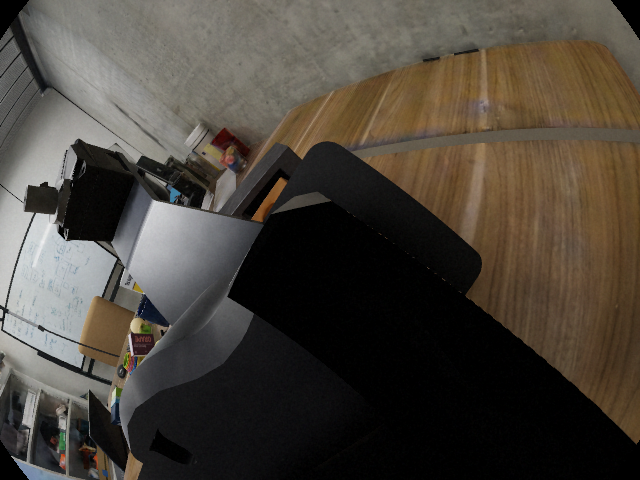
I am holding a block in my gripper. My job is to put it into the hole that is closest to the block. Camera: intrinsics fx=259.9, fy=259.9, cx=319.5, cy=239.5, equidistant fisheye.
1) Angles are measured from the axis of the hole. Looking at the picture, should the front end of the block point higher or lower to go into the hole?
lower
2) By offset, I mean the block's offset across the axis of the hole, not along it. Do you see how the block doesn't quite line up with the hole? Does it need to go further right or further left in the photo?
It needs to go further left.
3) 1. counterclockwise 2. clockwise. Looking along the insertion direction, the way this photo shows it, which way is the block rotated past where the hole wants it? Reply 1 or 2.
1
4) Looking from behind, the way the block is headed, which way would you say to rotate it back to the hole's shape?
Clockwise.
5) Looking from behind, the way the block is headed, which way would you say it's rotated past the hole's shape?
Counterclockwise.
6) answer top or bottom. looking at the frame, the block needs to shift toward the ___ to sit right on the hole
top
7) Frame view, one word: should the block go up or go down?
up
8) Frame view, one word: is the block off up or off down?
down
